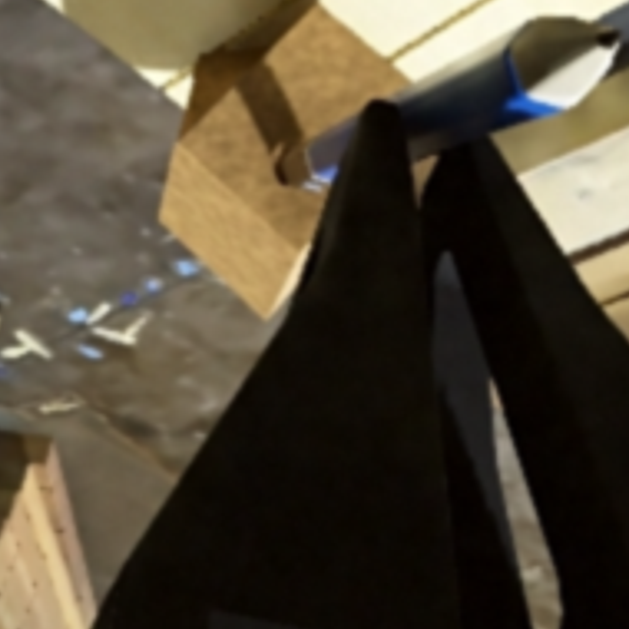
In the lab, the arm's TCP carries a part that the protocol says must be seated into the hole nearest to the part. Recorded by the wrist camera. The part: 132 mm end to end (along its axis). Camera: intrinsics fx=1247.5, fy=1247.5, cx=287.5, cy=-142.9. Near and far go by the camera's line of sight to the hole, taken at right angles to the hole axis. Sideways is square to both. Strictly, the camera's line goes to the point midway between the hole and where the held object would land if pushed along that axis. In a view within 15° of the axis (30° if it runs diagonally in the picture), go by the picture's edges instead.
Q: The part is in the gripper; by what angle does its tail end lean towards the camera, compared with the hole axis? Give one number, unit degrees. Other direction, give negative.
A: +16

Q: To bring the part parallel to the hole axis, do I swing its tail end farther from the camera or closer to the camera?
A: Farther

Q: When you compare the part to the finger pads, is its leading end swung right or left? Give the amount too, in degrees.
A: Left, 1 degree

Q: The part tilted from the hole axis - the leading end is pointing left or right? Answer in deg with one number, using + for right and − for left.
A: -7

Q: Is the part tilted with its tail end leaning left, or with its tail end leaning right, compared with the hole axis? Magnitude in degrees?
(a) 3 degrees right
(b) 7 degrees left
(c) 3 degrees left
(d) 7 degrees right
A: d
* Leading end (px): [302, 169]
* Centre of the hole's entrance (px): [294, 163]
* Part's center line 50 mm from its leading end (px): [368, 140]
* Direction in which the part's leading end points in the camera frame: [-0.17, 0.31, 0.94]
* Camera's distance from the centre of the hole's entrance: 22.4 cm
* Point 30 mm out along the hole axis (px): [326, 89]
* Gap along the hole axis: 1.0 mm
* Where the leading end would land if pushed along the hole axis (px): [301, 171]
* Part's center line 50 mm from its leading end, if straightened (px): [362, 33]
